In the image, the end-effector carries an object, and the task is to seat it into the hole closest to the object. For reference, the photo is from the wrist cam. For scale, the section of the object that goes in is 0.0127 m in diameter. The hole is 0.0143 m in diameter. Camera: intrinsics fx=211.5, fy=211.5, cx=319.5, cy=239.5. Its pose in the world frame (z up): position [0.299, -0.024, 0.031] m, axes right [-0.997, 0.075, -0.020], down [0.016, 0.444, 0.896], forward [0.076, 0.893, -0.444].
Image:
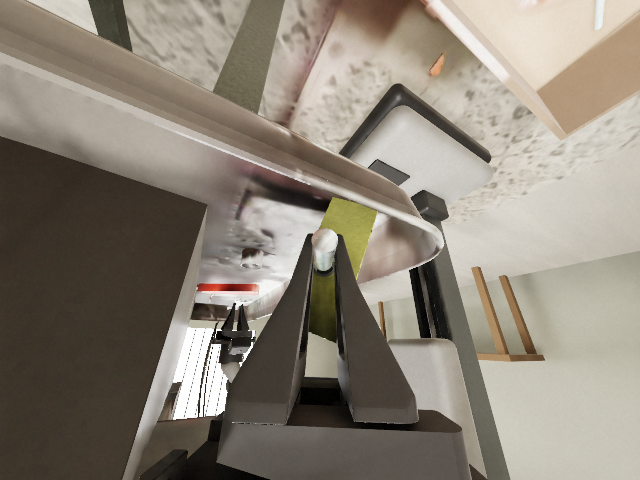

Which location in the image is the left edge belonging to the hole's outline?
[313, 266]
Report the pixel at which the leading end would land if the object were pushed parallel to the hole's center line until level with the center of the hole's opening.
[323, 264]
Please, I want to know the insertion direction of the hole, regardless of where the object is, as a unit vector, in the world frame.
[0.00, 1.00, 0.00]
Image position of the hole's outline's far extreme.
[322, 255]
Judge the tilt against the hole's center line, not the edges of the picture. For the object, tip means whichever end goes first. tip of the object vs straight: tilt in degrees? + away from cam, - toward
+4°
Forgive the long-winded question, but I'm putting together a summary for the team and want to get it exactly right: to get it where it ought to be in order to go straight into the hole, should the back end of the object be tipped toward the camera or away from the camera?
Away
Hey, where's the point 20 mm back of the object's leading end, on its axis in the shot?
[323, 253]
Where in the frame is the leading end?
[323, 262]
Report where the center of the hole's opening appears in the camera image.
[324, 264]
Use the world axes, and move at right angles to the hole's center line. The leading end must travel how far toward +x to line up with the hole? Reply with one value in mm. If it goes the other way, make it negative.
-0.2
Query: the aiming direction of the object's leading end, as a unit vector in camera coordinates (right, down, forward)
[0.00, 0.39, 0.92]
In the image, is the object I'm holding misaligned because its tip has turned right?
No
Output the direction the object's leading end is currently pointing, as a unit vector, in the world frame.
[0.08, 0.99, -0.06]
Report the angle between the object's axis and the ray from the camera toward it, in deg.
17 deg
